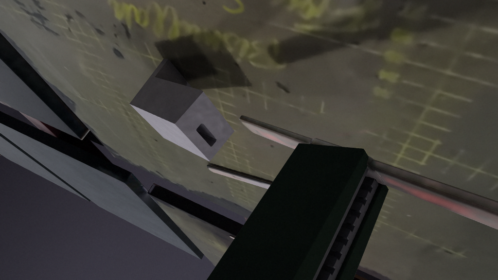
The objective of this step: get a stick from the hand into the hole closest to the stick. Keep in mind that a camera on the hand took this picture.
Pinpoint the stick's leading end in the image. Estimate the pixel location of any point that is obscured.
[244, 122]

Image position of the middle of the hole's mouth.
[206, 135]

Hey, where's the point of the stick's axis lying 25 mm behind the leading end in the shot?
[279, 135]

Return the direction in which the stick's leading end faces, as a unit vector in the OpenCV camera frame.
[-0.53, -0.23, 0.82]

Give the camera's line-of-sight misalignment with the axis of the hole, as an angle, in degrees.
38°

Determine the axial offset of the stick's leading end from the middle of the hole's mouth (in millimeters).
21.7 mm

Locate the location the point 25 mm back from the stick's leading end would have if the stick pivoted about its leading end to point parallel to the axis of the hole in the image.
[286, 137]

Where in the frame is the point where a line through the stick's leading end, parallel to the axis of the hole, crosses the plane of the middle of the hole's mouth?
[215, 112]

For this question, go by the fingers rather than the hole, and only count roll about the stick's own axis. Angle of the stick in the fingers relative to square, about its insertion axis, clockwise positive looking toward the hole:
-5°

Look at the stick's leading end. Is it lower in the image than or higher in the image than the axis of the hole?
higher

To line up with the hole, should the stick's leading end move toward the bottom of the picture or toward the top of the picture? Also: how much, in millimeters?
down, 11.5 mm

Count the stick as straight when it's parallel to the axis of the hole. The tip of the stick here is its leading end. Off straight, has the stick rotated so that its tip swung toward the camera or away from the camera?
Away from the camera

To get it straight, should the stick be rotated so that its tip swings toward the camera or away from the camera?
Toward the camera

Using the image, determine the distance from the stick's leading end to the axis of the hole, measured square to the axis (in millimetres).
11.5 mm
